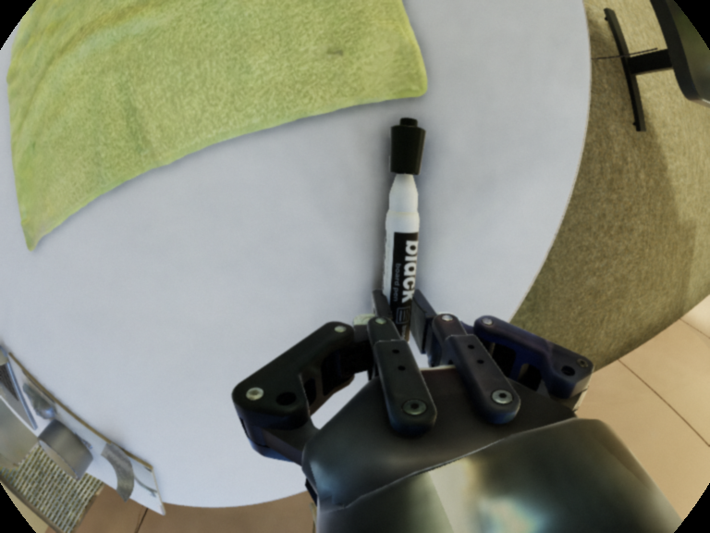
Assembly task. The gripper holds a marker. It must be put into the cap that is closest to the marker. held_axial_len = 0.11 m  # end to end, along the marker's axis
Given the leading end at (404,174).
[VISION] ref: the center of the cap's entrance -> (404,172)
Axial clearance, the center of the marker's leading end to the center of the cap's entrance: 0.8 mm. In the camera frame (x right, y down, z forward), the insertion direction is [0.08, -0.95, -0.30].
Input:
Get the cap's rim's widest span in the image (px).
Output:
29 px
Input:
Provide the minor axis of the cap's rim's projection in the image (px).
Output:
1 px
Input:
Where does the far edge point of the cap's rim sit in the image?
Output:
(404,173)
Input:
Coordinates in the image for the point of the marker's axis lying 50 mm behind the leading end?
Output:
(399,269)
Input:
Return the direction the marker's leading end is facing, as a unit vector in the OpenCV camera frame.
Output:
[0.02, -0.95, -0.30]
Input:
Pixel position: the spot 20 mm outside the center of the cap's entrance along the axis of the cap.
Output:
(400,211)
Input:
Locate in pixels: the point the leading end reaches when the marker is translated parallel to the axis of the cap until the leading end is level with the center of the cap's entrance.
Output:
(404,172)
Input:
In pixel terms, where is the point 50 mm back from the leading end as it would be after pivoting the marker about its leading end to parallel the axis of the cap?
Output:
(394,268)
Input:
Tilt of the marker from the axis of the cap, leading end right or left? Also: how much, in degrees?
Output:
left, 3°
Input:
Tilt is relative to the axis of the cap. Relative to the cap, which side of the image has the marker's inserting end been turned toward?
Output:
Left
